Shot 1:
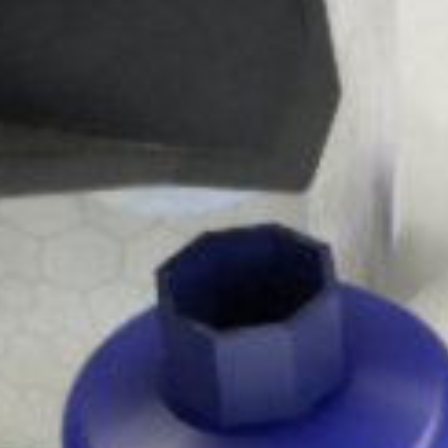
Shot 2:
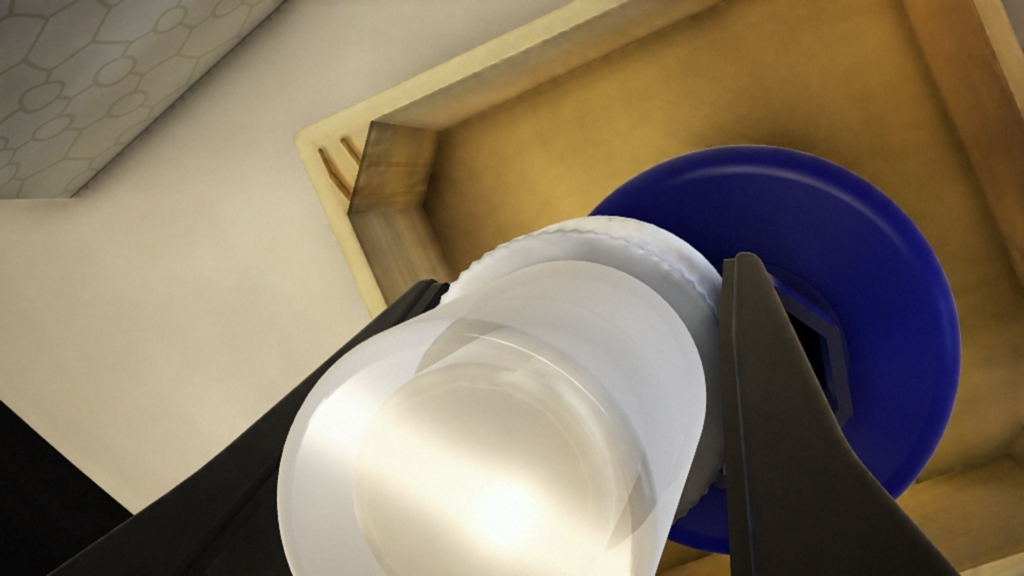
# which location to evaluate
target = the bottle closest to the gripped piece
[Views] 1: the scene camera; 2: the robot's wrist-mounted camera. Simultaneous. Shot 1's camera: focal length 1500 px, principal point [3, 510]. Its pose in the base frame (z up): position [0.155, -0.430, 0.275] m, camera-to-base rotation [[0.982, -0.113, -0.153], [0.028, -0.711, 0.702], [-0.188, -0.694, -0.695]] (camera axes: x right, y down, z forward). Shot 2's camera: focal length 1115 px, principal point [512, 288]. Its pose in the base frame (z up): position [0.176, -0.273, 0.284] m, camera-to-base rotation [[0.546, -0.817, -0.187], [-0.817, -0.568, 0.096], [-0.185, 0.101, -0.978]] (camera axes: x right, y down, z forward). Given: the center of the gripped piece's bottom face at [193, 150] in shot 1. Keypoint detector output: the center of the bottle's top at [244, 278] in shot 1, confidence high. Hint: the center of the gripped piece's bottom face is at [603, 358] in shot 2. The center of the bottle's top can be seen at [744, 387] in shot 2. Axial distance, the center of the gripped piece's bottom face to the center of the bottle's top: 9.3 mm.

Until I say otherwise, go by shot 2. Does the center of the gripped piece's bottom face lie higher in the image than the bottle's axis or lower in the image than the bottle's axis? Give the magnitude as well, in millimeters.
higher, 4.1 mm
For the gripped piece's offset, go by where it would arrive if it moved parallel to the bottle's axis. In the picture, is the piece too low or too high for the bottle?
It's too high in the picture.
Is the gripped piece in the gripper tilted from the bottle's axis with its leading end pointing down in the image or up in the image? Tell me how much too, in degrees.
up, 1°
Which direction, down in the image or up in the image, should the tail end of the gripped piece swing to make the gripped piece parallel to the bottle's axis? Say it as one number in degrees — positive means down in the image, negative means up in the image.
-1
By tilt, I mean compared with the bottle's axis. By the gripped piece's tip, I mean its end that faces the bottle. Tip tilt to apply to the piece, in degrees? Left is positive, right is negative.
+3°
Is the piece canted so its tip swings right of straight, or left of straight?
Right
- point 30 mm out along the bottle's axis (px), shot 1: [221, 43]
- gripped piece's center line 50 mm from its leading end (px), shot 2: [457, 519]
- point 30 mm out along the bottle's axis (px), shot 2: [751, 460]
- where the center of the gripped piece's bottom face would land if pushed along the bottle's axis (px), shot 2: [612, 344]
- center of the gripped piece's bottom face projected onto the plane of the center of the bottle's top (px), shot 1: [200, 215]
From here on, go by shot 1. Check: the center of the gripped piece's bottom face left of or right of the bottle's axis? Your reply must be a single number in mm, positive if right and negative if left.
-4.3
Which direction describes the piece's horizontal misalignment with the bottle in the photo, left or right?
Left
